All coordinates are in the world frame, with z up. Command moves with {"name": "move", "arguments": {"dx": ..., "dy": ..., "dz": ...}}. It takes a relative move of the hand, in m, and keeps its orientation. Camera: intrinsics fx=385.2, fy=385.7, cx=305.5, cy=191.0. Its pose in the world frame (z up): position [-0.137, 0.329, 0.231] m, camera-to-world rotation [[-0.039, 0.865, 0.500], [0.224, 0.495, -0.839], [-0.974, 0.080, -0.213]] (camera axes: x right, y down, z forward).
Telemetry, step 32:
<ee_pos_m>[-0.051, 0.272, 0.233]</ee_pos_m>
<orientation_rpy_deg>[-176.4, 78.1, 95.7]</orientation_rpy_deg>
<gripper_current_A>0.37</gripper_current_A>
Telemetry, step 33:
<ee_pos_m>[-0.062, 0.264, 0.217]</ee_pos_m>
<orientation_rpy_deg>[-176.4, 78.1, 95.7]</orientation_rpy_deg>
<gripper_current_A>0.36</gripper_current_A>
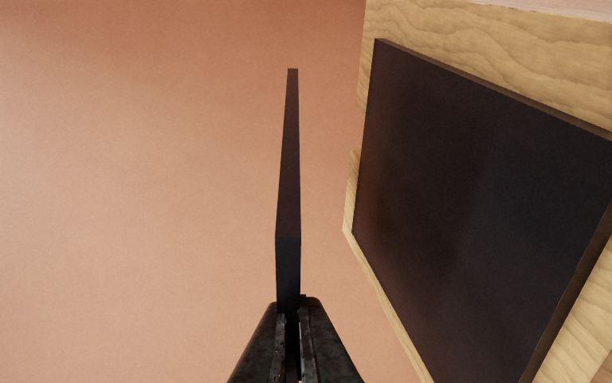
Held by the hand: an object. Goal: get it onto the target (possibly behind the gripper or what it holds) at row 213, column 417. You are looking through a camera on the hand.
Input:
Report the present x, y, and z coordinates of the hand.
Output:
[-0.062, 0.264, 0.217]

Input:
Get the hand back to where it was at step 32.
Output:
{"name": "move", "arguments": {"dx": 0.011, "dy": 0.008, "dz": 0.016}}

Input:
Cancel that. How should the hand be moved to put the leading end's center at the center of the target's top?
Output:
{"name": "move", "arguments": {"dx": -0.015, "dy": 0.006, "dz": -0.047}}
